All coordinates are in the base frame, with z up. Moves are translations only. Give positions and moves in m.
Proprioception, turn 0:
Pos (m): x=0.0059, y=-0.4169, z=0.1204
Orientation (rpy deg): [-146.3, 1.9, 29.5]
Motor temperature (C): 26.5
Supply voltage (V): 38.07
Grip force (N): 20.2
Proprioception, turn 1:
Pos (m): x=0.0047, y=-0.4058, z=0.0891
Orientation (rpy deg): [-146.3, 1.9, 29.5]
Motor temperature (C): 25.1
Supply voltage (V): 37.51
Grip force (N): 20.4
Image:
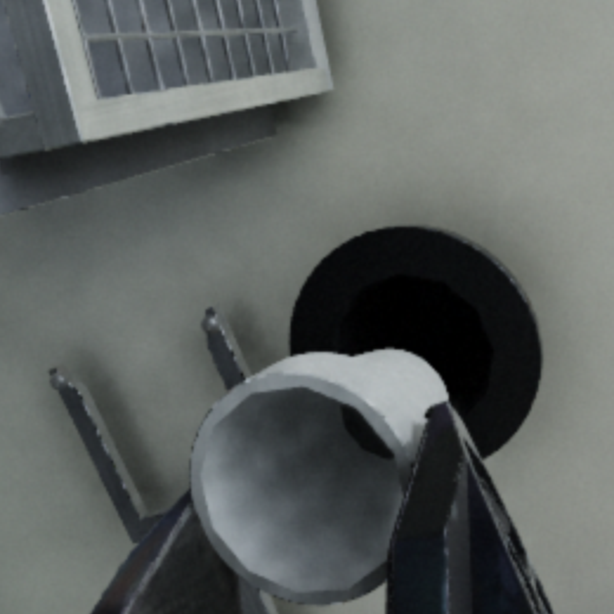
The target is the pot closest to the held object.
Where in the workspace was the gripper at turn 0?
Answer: x=0.0059, y=-0.4169, z=0.1204
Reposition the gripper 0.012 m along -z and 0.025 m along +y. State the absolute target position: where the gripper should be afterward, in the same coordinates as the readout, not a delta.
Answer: x=0.0047, y=-0.3808, z=0.0771
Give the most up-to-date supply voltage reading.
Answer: 37.51 V
